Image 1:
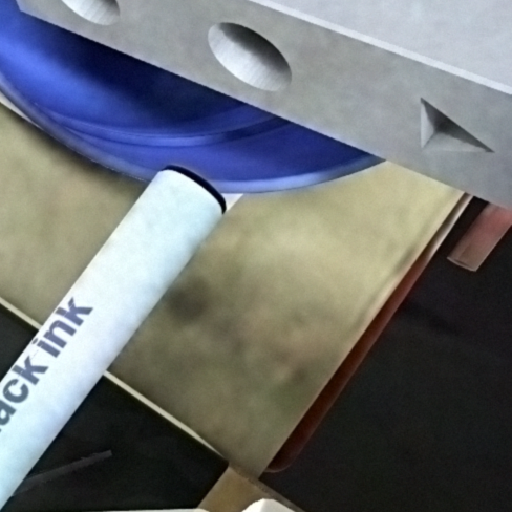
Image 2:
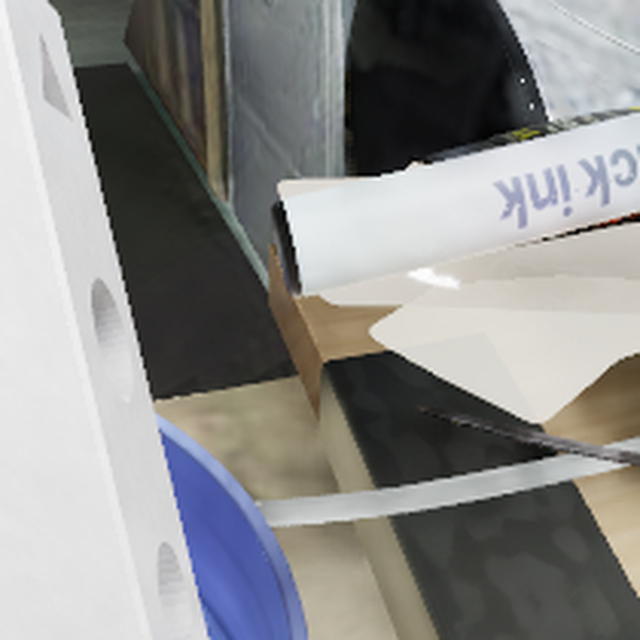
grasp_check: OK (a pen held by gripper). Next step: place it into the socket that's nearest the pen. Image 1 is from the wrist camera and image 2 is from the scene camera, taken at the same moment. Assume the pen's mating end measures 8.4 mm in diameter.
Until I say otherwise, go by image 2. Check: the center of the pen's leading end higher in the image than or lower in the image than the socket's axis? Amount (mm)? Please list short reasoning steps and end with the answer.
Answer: Leading end at (279,250), socket at (113,339)
Gap along the axis ≈ 15.3 mm
Pushed straight in, it lands at (107,297)
Its miss has a component of 42.0 px up in the image
Scale that way ≈ 11.71 px/mm
Offset = 42.0 / 11.71 = 3.6 mm
So: higher, 3.6 mm

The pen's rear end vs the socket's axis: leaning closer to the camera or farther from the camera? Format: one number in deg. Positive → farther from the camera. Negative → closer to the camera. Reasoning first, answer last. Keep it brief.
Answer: If it were straight, the pen would be seen about 88° from end-on
It's seen about 93° from end-on
Its rear end leans 93 - 88 = 5° farther from the camera, so its leading end points closer to the camera
So: +5

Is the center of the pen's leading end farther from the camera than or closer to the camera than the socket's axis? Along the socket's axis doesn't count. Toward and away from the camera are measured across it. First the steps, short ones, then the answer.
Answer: Image 2: leading end at (279,250), socket at (113,339)
Image 1: leading end at (197,185), socket at (249,57)
Let g be the gap along the axis, d the offset away from image 2's camera, and s the offset downward in image 2
s ≈ -3.6 mm
In image 2 it looks 15.2 mm out along the axis: 0.97 g + 0.23 d + 0.01 s = 15.2
In image 1 it looks 3.9 mm across the axis (right is positive): 0.53 d - 0.85 s = 3.9
Solving: g = 15.3 mm, d = 1.6 mm
So: farther

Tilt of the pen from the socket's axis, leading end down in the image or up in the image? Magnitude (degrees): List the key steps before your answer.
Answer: Leading end at (279,250)
30 mm back along its center line: (605,170)
If it were straight, that would be at (612,147)
The difference has a component of 19.5 px down in the image
At about 11.62 px/mm, that's 19.5 / 11.62 = 1.7 mm
Its rear end leans asin(1.7 / 30) = 3° that way, so its leading end points up in the image
So: up, 3°
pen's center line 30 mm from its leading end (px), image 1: (30,405)
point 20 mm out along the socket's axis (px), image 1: (141,198)
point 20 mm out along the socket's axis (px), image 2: (345,276)
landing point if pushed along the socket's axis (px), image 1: (279,76)

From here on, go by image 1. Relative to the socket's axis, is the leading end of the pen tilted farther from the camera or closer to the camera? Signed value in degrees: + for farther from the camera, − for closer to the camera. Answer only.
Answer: -7
